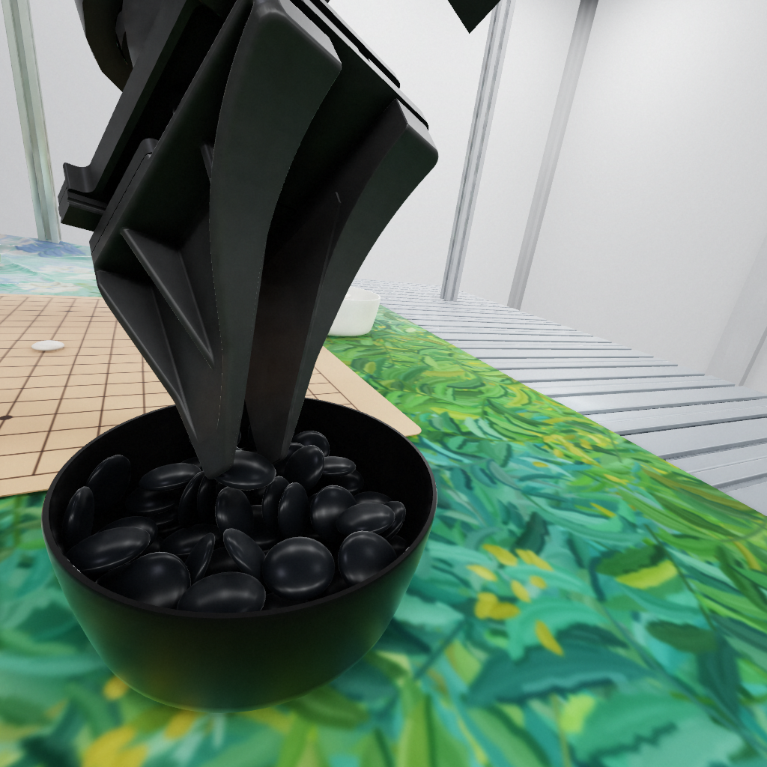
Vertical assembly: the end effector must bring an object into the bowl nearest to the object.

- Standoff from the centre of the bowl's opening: 3 mm
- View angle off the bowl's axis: 57°
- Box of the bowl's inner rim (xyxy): [49, 395, 431, 612]
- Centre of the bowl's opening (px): (265, 463)
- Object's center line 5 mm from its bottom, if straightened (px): (242, 460)
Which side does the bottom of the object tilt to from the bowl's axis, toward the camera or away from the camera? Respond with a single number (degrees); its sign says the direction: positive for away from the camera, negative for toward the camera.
0
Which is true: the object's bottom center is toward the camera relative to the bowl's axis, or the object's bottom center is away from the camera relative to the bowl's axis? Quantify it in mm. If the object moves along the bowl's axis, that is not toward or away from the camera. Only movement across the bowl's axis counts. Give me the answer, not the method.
10 mm toward
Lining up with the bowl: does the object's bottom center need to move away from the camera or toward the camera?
Away
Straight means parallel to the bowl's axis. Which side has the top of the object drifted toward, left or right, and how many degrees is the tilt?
Right, 10°
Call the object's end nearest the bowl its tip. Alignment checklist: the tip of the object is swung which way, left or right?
left
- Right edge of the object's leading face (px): (274, 476)
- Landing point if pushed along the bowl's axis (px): (242, 480)
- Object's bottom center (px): (242, 472)
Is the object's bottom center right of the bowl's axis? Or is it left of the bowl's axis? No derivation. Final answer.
Left
